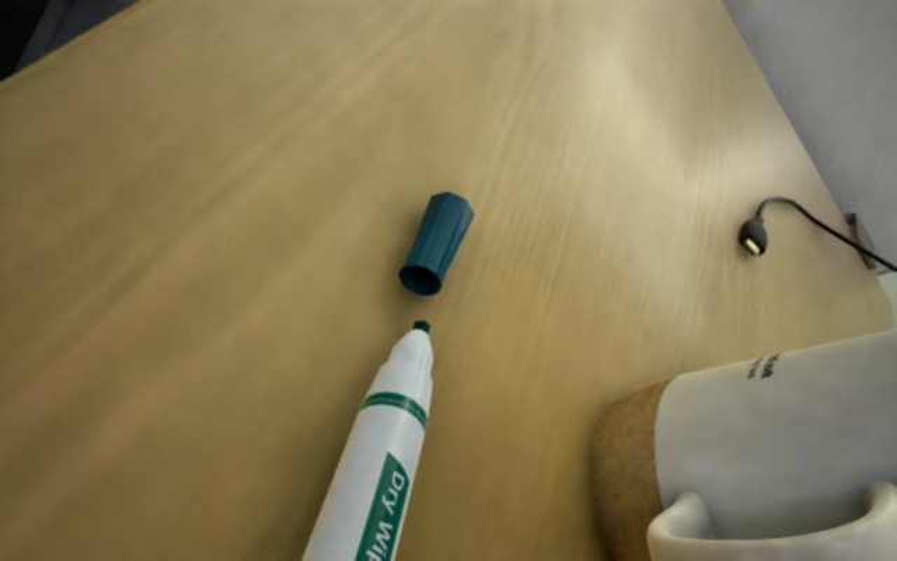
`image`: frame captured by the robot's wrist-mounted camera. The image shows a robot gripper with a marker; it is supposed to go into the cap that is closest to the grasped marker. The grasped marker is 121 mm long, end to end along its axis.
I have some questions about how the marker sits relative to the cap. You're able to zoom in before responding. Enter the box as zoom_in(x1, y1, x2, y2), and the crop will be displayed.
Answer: zoom_in(360, 220, 540, 400)
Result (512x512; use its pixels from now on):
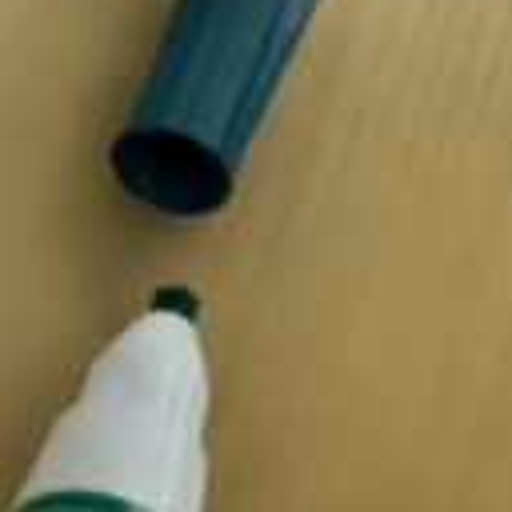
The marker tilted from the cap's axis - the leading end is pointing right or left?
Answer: left
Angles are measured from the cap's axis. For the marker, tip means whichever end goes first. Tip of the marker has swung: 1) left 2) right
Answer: 1
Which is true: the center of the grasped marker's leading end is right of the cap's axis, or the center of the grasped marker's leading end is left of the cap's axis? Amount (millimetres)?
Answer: right, 5 mm
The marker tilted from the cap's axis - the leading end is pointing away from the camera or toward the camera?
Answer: away
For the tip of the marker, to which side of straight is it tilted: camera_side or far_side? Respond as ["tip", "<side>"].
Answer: ["tip", "far_side"]
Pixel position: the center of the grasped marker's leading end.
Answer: (174, 290)
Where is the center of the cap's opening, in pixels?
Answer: (170, 171)
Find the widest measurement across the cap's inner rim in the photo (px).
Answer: 116 px
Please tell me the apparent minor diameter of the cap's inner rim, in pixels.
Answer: 73 px
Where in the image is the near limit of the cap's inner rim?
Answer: (185, 137)
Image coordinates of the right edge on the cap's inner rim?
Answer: (224, 194)
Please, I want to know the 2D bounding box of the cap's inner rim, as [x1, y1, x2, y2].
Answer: [116, 130, 226, 212]
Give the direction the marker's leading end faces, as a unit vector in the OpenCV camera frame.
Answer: [0.17, -0.60, 0.78]
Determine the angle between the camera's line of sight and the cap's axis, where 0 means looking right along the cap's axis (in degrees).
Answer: 51°
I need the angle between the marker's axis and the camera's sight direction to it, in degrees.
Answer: 43°
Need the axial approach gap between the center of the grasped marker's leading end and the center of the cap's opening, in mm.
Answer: 15 mm
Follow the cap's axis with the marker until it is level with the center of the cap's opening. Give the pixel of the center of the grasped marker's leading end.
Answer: (215, 191)
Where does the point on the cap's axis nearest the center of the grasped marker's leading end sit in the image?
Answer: (127, 270)
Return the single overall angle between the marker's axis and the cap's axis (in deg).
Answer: 12°
